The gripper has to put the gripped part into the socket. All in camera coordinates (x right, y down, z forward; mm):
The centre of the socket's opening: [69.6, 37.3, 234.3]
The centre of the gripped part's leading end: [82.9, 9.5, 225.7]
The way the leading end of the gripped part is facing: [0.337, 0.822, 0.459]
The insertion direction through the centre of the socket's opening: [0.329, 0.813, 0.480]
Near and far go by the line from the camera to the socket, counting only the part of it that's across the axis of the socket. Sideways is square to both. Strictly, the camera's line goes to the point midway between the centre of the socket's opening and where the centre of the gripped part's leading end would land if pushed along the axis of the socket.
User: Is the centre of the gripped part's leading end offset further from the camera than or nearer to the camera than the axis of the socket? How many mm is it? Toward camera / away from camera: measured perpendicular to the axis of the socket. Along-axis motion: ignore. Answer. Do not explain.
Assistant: Further, 9.8 mm

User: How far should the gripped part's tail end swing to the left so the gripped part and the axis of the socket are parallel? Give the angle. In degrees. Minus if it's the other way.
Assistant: -1

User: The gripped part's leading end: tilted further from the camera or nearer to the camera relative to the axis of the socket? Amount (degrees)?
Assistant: Nearer, 1°

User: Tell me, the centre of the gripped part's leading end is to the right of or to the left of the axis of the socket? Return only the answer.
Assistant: Right
